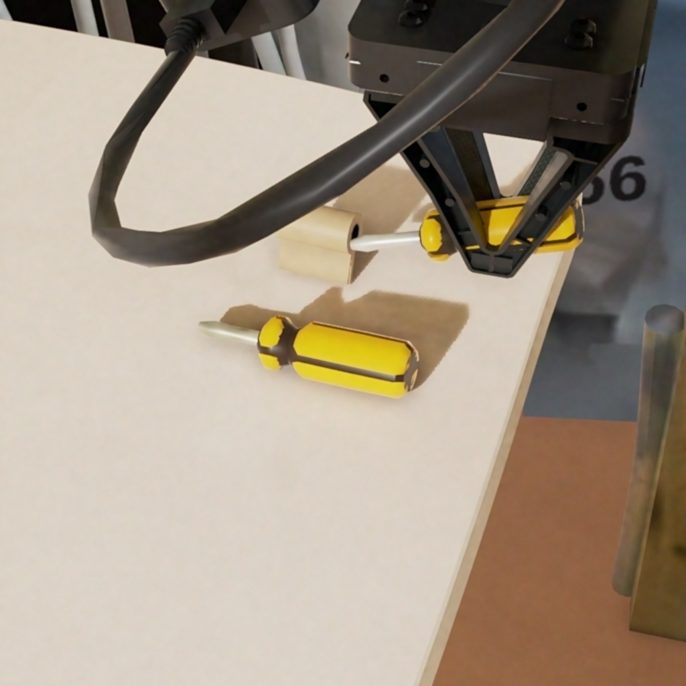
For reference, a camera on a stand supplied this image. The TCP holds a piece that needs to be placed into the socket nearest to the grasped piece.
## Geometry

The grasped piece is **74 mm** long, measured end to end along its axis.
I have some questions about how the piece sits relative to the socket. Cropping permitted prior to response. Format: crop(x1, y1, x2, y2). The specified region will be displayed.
crop(300, 190, 450, 340)
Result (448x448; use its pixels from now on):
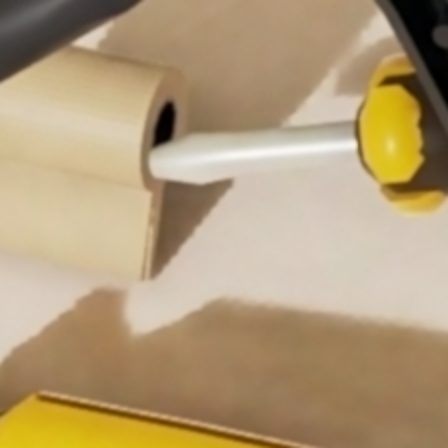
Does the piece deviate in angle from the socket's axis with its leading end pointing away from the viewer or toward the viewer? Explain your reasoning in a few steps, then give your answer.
If it were straight, the piece would be seen about 71° from end-on
It's seen about 65° from end-on
Its tail end leans 71 - 65 = 6° toward the viewer, so its leading end points away from the viewer
Answer: Away
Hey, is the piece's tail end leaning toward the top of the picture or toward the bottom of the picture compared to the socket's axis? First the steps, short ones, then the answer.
Leading end at [155, 163]
30 mm back along its center line: [416, 132]
If it were straight, that would be at [420, 221]
The difference has a component of 85.4 px toward the top of the picture
At about 9.63 px/mm, that's 85.4 / 9.63 = 8.9 mm
Its tail end leans asin(8.9 / 30) = 17° that way, so its leading end points toward the bottom of the picture
Answer: Up
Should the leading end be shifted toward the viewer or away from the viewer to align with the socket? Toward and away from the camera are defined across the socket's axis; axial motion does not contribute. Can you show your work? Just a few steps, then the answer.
Leading end at [155, 163], socket at [164, 130]
Gap along the axis ≈ 1.2 mm
Pushed straight in, it lands at [144, 160]
Its miss has a component of 12.4 px toward the viewer
Scale that way ≈ 3.02 px/mm
Offset = 12.4 / 3.02 = 4.1 mm
Answer: Away
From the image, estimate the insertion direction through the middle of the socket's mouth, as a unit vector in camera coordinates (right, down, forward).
[-0.92, -0.23, 0.31]
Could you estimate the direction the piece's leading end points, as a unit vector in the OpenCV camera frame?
[-0.90, 0.07, 0.43]
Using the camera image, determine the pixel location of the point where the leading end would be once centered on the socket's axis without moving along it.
[174, 132]
